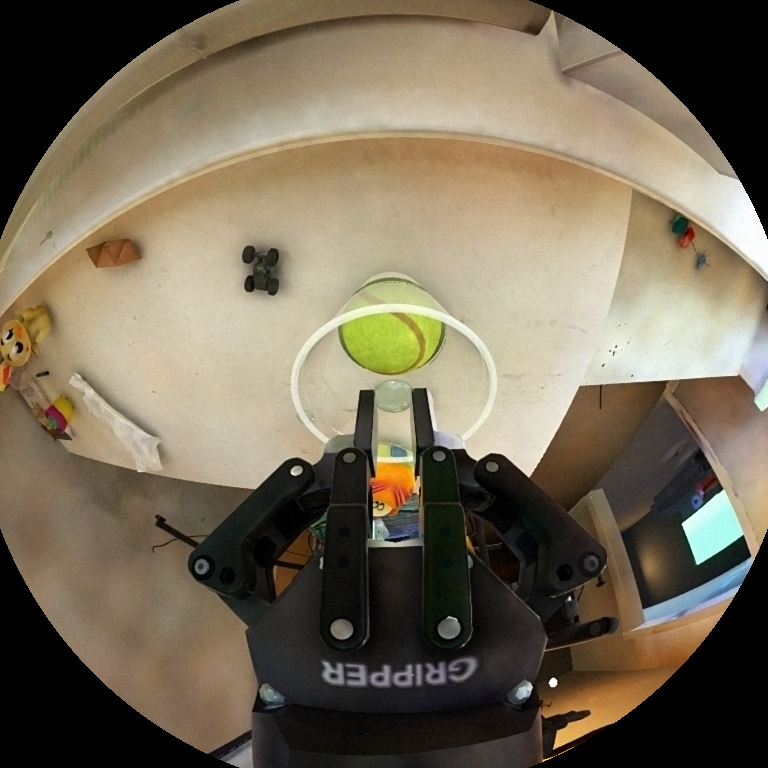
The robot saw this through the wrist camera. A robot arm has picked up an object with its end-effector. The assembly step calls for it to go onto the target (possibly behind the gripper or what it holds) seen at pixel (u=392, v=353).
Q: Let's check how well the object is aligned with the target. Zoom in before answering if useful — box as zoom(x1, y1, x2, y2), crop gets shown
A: zoom(350, 310, 460, 420)
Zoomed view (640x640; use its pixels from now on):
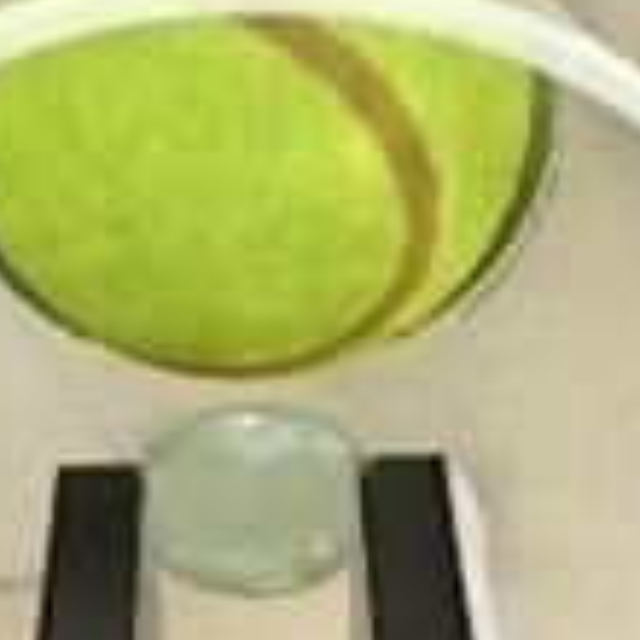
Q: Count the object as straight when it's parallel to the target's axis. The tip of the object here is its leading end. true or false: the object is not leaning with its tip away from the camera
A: true
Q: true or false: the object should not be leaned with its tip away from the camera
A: false
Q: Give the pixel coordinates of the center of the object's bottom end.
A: x=254, y=476
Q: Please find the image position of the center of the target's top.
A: x=249, y=254
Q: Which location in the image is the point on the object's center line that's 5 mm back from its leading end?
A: x=255, y=521
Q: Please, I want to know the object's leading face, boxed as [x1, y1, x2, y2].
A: [133, 388, 374, 554]
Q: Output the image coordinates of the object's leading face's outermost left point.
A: x=133, y=479
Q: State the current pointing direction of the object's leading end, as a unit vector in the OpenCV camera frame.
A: [0.01, -0.71, 0.71]
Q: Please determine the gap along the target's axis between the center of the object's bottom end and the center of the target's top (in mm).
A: 30.4 mm
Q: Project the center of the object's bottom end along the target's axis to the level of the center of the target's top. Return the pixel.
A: x=246, y=267
